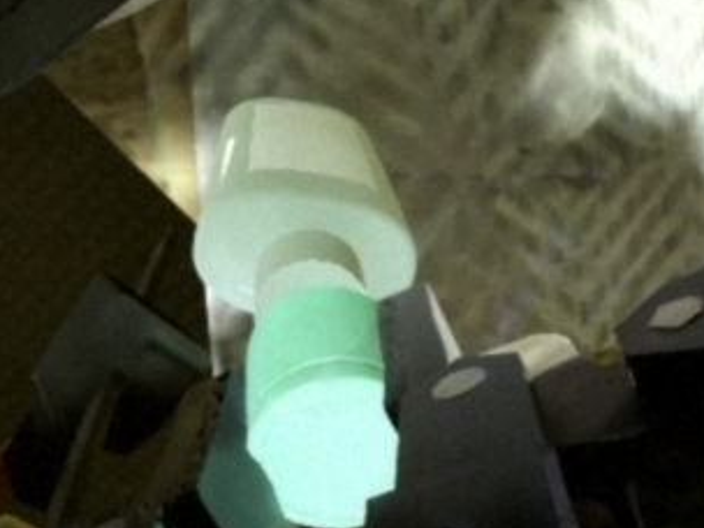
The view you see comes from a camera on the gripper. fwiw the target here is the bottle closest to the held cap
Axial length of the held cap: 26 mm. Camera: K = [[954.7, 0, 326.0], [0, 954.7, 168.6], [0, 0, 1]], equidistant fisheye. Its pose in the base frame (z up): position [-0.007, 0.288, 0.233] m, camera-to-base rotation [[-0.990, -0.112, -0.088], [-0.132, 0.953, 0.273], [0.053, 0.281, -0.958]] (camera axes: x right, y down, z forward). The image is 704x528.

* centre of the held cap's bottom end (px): (326, 357)
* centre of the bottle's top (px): (311, 314)
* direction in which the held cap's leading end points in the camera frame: [-0.07, -0.30, 0.95]

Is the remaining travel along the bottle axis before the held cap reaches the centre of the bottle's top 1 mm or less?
no
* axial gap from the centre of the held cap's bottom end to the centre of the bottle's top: 0.0092 m
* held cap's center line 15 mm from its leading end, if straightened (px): (332, 410)
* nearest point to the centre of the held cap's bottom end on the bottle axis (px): (314, 342)
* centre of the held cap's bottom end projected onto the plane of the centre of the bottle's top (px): (322, 328)

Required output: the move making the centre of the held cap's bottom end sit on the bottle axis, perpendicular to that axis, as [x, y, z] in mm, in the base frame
[2.0, -2.2, 0.0]

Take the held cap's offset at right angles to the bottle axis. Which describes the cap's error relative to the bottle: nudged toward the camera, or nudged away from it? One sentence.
It's nudged away from the camera.

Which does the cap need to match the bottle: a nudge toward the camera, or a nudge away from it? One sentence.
It needs a nudge toward the camera.

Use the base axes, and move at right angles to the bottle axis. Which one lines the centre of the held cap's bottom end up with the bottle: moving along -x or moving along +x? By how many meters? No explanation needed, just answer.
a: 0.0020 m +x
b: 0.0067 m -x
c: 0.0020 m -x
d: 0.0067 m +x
a

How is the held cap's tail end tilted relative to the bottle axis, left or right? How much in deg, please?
right, 1°

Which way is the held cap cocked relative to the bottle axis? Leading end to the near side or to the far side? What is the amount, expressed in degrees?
near side, 1°

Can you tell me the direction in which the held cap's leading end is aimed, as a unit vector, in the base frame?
[0.02, -0.01, -1.00]

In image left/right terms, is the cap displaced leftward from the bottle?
No

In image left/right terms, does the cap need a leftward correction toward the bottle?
Yes
